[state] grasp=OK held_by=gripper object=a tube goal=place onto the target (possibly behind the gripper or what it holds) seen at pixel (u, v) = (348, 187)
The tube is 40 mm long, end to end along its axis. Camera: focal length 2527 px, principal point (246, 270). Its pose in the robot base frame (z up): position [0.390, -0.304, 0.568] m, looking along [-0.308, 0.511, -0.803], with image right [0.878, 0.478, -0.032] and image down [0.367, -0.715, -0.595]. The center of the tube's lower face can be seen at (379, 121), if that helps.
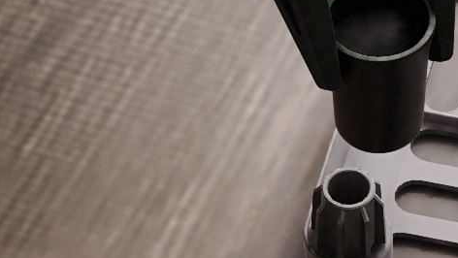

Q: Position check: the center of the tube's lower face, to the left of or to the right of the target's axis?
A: Right

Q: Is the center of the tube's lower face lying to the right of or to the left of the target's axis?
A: Right

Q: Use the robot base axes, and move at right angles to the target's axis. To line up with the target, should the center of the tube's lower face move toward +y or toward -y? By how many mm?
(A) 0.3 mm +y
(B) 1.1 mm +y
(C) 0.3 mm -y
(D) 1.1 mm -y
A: D

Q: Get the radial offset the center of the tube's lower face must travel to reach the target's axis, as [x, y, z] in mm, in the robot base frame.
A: [-8.1, -1.1, 0.0]

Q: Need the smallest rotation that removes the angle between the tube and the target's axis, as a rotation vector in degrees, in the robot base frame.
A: [-1, 0, 0]

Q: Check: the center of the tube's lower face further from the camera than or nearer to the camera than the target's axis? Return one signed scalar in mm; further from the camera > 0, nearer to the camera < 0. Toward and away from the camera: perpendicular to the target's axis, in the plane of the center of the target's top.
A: -2.6

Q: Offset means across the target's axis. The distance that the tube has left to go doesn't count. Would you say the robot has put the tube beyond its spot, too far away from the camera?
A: No

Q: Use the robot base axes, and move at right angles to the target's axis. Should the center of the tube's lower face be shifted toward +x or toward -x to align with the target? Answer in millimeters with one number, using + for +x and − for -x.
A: -8.1

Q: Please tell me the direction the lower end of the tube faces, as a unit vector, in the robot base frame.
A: [0.00, 0.02, -1.00]

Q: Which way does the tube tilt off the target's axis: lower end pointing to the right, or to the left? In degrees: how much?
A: Right, 1°

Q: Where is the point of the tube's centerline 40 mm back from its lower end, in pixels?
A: (378, 17)

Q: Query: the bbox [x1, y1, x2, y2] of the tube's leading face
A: [334, 87, 423, 155]

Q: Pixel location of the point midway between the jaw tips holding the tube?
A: (386, 74)

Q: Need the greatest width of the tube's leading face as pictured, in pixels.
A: 89 px

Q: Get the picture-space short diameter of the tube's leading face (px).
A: 68 px

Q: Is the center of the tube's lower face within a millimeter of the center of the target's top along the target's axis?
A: No

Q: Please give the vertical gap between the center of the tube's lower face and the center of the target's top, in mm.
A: 30.3 mm

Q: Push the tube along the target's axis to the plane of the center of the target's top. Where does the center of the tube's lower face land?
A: (377, 195)
